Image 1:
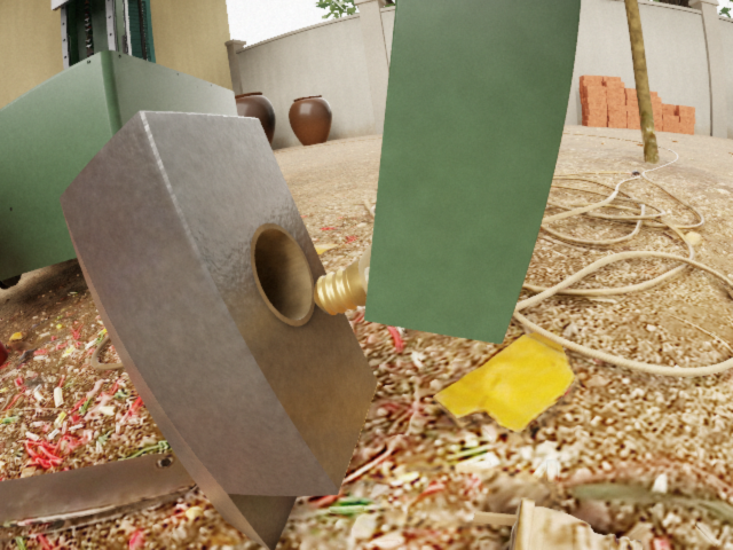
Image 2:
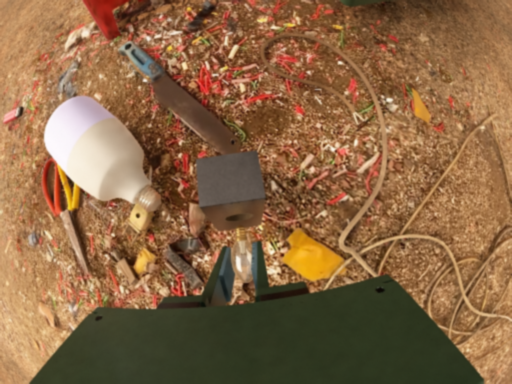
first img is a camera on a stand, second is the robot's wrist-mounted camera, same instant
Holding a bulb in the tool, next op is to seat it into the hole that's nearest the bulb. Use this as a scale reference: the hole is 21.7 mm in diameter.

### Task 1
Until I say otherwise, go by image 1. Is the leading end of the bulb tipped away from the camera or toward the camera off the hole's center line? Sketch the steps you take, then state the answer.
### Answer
If it were straight, the bulb would be seen about 62° from end-on
It's seen about 61° from end-on
Its back end leans 62 - 61 = 1° toward the camera, so its leading end points away from the camera
Answer: away
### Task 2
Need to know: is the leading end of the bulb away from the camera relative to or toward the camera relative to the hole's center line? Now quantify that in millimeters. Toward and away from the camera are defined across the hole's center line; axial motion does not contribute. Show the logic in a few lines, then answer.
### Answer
Image 1: leading end at (317, 299), hole at (285, 273)
Image 2: leading end at (239, 225), hole at (238, 217)
Let g be the gap along the axis, d the offset away from image 1's camera, and s the offset downward in image 1
s ≈ 7.8 mm
In image 1 it looks 4.6 mm out along the axis: 0.86 g + 0.51 d - 0.03 s = 4.6
In image 2 it looks -0.2 mm across the axis (right is positive): 0.98 d - 0.18 s = -0.2
Solving: g = 4.9 mm, d = 1.2 mm
Answer: away, 1.2 mm
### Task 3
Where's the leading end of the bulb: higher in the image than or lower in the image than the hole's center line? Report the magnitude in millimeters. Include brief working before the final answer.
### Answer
Leading end at (317, 299), hole at (285, 273)
Gap along the axis ≈ 4.8 mm
Pushed straight in, it lands at (300, 304)
Its miss has a component of 34.5 px down in the image
Scale that way ≈ 4.4 px/mm
Offset = 34.5 / 4.4 = 7.8 mm
Answer: lower, 7.8 mm
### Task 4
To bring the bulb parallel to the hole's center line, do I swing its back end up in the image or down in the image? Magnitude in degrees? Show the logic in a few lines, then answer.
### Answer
Leading end at (317, 299)
10 mm back along its center line: (356, 285)
If it were straight, that would be at (357, 286)
The difference has a component of 0.4 px up in the image
At about 4.7 px/mm, that's 0.4 / 4.7 = 0.1 mm
Its back end leans asin(0.1 / 10) = 1° that way, so its leading end points down in the image
Answer: down, 1 degree
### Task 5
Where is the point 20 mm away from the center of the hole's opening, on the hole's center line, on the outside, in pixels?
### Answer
(365, 243)
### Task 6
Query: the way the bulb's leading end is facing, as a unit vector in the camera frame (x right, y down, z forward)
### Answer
[-0.88, 0.31, 0.35]
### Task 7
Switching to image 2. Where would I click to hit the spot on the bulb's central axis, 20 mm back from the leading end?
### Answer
(242, 249)
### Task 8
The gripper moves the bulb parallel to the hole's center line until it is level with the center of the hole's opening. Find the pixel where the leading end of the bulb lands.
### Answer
(238, 220)
